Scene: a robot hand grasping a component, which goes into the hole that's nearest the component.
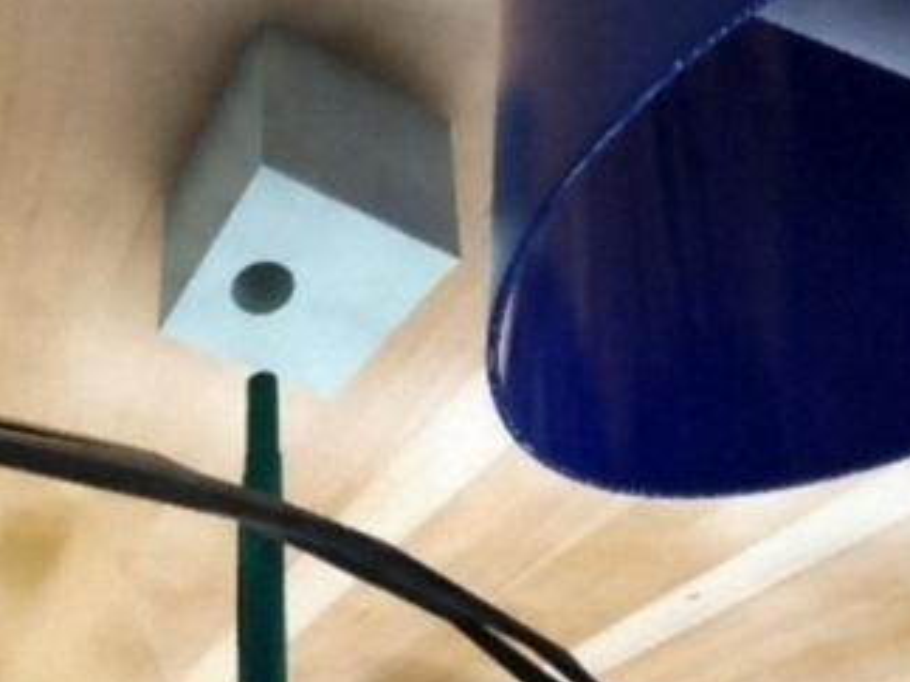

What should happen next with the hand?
Swing the component's back end 10 degrees toward the viewer, pivoting on its leading end. Then slide it straight in.
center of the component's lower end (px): (262, 378)
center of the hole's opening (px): (262, 288)
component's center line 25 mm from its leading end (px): (263, 501)
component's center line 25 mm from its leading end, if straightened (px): (261, 488)
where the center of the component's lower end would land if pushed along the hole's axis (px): (262, 296)
